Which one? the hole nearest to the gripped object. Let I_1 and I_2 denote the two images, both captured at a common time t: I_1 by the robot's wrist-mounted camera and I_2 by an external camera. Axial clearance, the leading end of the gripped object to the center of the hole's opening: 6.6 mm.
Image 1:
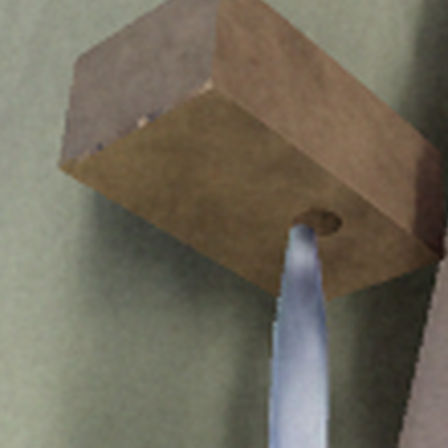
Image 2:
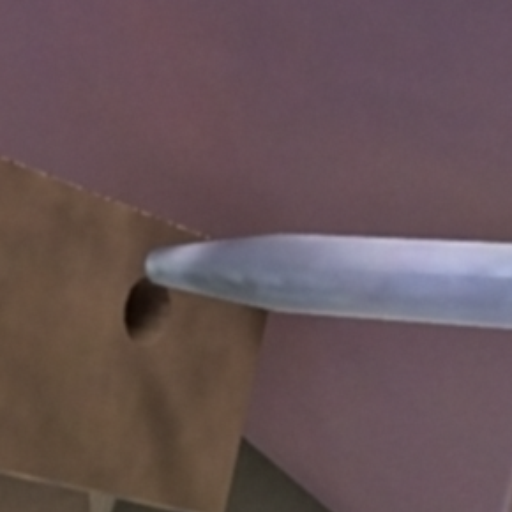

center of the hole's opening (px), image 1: (317, 223)
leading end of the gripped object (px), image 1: (302, 232)
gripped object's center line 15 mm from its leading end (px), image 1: (301, 330)
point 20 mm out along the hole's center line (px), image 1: (315, 353)
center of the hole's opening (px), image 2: (147, 311)
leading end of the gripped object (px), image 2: (157, 266)
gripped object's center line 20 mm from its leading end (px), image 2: (322, 272)
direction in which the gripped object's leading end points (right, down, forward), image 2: [-0.75, -0.17, 0.64]
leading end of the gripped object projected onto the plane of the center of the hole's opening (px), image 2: (105, 258)
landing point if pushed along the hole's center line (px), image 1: (303, 190)

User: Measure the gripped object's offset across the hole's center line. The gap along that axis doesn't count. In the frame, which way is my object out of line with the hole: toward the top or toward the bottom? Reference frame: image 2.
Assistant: top

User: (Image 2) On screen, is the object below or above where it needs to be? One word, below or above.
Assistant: above

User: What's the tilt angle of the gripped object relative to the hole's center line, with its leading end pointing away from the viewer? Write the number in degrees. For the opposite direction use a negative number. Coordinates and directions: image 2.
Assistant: 4

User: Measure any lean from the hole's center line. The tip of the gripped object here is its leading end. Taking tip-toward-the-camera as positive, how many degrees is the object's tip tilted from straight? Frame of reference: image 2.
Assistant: -4 degrees

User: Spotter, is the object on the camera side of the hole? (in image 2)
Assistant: Yes

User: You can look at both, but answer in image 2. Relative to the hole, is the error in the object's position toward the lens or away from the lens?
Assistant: Toward the lens

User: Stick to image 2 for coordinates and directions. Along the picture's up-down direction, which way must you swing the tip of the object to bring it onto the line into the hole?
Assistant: Upward

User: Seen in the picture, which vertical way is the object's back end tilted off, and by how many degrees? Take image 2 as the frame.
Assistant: Up, 4°
